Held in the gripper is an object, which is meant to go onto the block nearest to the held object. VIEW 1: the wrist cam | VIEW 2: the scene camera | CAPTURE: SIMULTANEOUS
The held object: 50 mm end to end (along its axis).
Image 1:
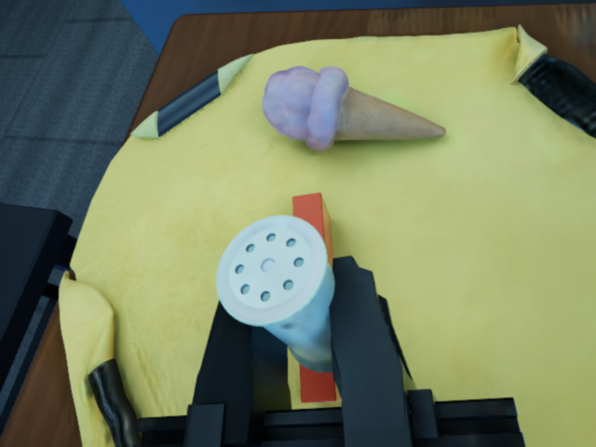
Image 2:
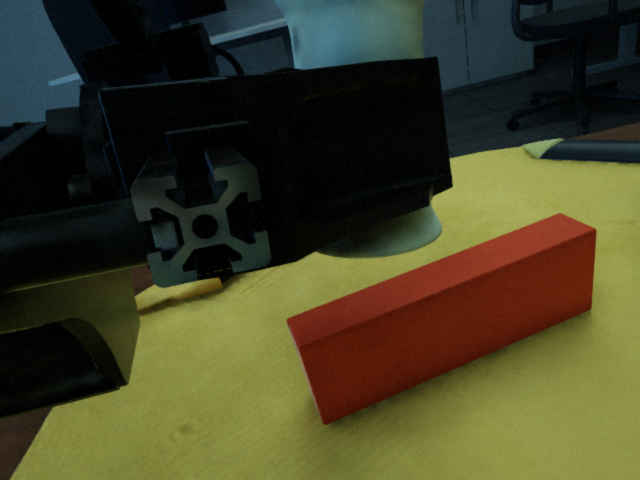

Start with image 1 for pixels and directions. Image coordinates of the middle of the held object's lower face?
(327, 327)
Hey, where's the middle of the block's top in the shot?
(311, 287)
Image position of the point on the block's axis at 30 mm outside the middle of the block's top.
(294, 266)
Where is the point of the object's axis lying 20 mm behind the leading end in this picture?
(308, 307)
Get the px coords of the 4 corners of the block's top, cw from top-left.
(291, 195), (321, 191), (336, 401), (300, 403)
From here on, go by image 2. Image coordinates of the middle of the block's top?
(443, 272)
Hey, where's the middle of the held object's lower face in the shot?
(372, 235)
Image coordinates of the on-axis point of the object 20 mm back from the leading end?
(364, 143)
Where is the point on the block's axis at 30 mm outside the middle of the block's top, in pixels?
(431, 168)
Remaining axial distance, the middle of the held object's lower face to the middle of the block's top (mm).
24 mm
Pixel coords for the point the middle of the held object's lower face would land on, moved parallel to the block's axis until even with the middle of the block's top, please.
(388, 318)
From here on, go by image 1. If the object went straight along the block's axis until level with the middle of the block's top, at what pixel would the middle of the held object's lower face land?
(337, 337)
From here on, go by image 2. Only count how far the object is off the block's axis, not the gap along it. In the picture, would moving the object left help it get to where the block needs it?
No
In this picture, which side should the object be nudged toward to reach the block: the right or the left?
It should be nudged toward the right.
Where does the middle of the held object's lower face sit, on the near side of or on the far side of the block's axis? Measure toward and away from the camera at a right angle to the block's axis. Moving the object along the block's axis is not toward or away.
Near side
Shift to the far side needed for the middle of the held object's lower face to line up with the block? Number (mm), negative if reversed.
17
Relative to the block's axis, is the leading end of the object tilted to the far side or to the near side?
Near side
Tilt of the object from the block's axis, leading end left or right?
Left
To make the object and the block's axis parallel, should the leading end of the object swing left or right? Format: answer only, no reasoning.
Right
